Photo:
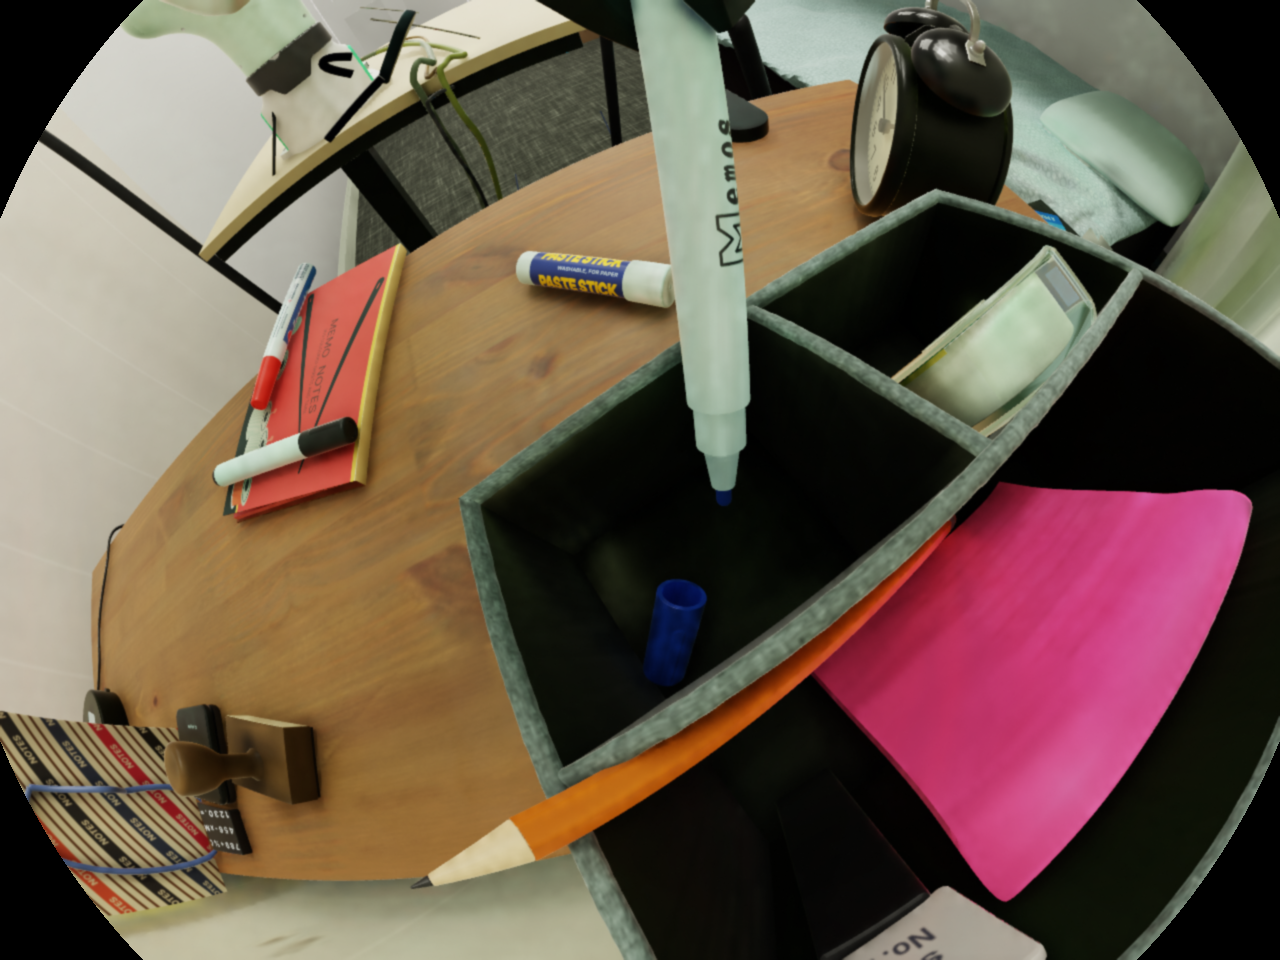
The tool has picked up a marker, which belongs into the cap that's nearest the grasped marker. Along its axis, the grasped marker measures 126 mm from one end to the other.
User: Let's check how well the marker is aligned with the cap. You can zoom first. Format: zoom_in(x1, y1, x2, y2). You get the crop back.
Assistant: zoom_in(540, 310, 870, 640)
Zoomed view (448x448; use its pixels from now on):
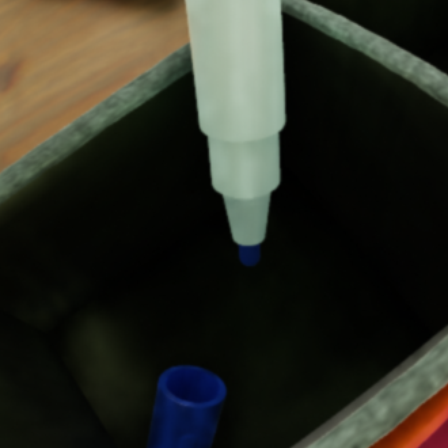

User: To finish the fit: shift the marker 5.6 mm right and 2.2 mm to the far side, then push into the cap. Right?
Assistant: Not yet. That move goes the wrong way. Tilt the marker's back end 12.6 deg right and 13.6 deg to the far side, pivoting on its leading end. Shift the marker 5.6 mm left and 2.2 mm to the far side. Then slide it straight in.
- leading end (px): (249, 261)
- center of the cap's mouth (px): (192, 385)
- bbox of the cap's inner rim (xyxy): [165, 368, 220, 402]
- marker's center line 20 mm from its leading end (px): (245, 170)
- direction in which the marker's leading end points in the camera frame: [0.14, 0.82, 0.55]
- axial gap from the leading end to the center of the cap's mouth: 32.9 mm
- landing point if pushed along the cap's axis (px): (216, 397)
